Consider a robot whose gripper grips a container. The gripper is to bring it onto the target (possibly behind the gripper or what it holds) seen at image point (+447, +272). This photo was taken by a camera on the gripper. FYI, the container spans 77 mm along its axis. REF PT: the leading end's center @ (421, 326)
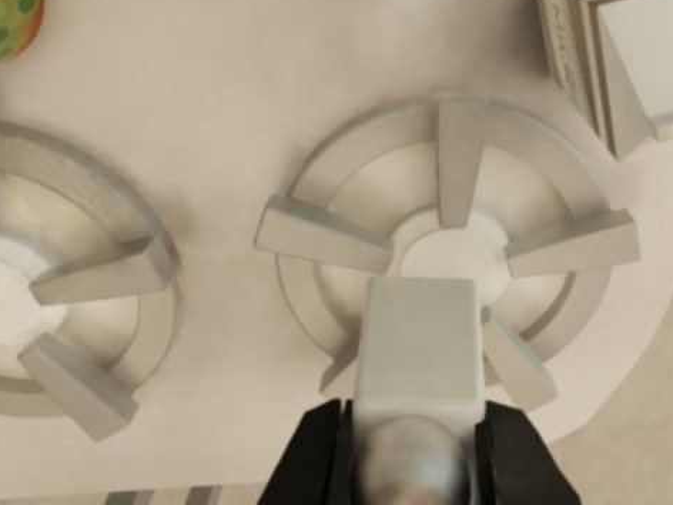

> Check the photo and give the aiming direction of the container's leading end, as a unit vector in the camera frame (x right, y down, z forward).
[-0.03, -0.25, 0.97]
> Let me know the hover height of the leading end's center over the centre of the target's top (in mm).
35.4
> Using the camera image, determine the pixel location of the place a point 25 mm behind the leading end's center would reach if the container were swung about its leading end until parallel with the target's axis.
(421, 384)
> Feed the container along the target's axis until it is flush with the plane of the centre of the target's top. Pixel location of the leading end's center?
(421, 265)
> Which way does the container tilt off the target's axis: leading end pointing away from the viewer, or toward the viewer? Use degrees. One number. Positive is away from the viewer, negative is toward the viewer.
8
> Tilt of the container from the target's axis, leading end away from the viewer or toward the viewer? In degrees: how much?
8° away
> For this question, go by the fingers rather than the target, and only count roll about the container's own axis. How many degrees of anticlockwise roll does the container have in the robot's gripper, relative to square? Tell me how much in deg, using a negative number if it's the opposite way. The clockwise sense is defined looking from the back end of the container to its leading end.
-4
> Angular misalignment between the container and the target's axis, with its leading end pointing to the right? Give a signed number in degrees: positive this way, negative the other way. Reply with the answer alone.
1
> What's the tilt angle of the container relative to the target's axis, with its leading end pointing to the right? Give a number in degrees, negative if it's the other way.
1
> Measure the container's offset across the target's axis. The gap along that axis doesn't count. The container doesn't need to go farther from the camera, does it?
Yes, it does.
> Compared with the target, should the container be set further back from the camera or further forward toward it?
Further back
